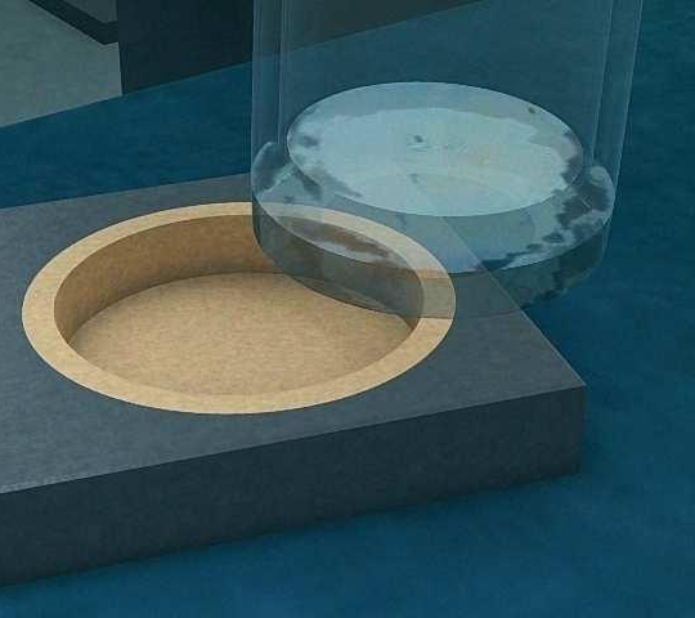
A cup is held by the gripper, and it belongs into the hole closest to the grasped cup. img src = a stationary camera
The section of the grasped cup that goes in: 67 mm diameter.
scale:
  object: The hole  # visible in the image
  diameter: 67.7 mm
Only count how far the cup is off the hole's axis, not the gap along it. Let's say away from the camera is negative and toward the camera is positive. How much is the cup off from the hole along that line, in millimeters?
-14.2 mm
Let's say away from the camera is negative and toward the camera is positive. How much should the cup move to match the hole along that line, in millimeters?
+14.2 mm
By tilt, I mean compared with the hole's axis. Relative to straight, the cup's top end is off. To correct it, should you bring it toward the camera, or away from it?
away
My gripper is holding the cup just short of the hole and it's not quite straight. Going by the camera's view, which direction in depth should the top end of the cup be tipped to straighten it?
Away from the camera
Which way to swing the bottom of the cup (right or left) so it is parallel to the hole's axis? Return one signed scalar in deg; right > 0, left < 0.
2.5
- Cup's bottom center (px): [428, 226]
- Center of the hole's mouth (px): [239, 296]
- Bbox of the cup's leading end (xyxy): [252, 146, 604, 320]
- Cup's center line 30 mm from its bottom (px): [439, 80]
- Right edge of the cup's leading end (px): [604, 232]
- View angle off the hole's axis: 61.1°
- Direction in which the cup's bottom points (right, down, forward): [-0.02, 0.85, 0.53]
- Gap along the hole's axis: 7.0 mm
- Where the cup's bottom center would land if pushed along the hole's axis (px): [427, 259]
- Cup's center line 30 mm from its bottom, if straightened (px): [431, 77]
